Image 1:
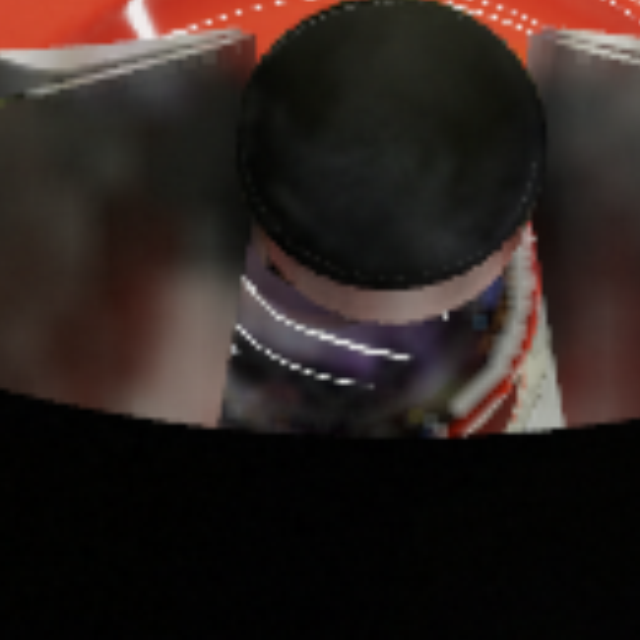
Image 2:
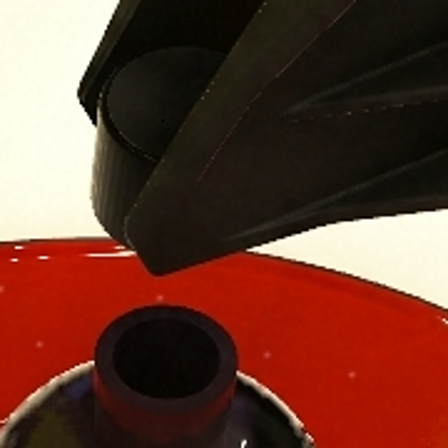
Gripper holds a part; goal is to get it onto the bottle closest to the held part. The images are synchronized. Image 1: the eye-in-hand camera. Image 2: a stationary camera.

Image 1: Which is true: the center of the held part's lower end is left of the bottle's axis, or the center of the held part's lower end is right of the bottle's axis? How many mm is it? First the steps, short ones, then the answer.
Bottom at (391, 189), bottle at (320, 221)
Gap along the axis ≈ 26.0 mm
Pushed straight on, it lands at (391, 244)
Its miss has a component of 70.8 px right
Scale that way ≈ 8.7 px/mm
Offset = 70.8 / 8.7 = 8.1 mm
Final answer: right, 8.1 mm
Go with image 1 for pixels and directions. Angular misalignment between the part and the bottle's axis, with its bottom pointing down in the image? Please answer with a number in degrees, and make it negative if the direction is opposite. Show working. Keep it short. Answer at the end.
Bottom at (391, 189)
20 mm back along its center line: (392, 133)
If it were straight, that would be at (391, 129)
The difference has a component of 3.5 px down in the image
At about 11.46 px/mm, that's 3.5 / 11.46 = 0.3 mm
Its top leans asin(0.3 / 20) = 1° that way, so its bottom points up in the image
Final answer: -1
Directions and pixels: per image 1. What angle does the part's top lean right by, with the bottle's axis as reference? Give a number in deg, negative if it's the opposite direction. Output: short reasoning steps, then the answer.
Bottom at (391, 189)
20 mm back along its center line: (392, 133)
If it were straight, that would be at (391, 129)
The difference has a component of 0.7 px right
At about 12.15 px/mm, that's 0.7 / 12.15 = 0.1 mm
Its top leans asin(0.1 / 20) = 0° that way
Final answer: 0
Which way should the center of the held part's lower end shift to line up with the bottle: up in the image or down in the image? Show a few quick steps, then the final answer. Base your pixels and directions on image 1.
Bottom at (391, 189), bottle at (320, 221)
Gap along the axis ≈ 26.0 mm
Pushed straight on, it lands at (391, 244)
Its miss has a component of 23.7 px down in the image
Scale that way ≈ 8.31 px/mm
Offset = 23.7 / 8.31 = 2.9 mm
Final answer: up
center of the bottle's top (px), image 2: (166, 358)
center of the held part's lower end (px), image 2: (178, 199)
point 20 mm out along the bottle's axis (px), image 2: (172, 268)
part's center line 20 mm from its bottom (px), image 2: (186, 104)
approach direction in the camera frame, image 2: [-0.08, 0.70, 0.71]
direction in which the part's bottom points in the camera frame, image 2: [-0.09, 0.71, 0.70]
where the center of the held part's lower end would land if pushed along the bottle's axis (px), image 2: (170, 316)
